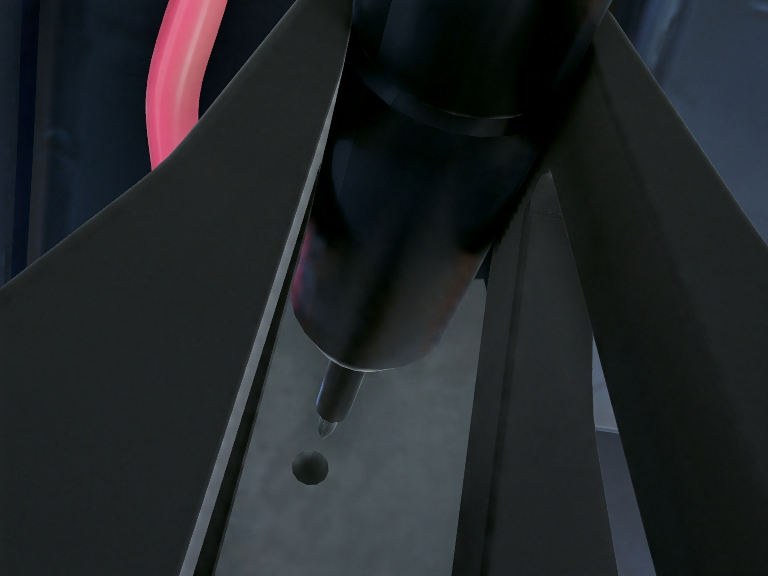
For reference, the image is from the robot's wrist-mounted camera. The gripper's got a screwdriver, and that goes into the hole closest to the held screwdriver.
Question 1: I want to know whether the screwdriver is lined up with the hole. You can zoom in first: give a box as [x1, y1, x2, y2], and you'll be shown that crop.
[220, 350, 410, 540]
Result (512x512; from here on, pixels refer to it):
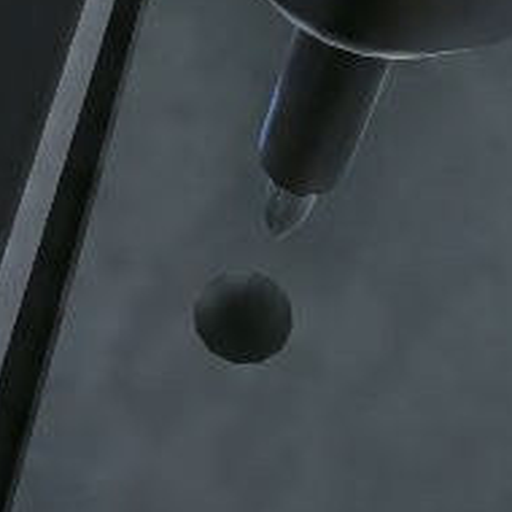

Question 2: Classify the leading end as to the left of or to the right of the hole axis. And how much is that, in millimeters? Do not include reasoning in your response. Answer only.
Right, 0.1 mm

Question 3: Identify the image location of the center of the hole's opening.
[243, 316]

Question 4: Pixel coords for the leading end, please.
[277, 233]

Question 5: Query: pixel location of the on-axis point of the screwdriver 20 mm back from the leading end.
[337, 61]

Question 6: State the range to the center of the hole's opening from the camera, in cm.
14.2 cm

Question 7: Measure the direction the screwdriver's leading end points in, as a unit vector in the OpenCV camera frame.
[-0.21, 0.56, 0.80]

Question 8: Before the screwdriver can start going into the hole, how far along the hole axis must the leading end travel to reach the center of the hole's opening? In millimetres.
12.4 mm

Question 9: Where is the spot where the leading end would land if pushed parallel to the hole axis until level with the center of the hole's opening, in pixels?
[244, 315]
